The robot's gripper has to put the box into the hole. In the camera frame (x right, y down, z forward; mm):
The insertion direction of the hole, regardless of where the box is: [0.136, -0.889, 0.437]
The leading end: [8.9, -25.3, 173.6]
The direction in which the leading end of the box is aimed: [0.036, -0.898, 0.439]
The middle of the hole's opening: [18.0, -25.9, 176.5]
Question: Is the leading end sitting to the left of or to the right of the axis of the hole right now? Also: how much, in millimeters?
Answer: 9 mm left

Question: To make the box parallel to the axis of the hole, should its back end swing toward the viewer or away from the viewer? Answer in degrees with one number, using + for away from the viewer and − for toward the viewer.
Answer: 0

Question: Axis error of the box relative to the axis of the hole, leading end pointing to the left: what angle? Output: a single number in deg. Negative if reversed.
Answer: 6

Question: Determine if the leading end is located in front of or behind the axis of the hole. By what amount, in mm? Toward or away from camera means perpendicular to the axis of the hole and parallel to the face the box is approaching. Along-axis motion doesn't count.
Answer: 2 mm in front
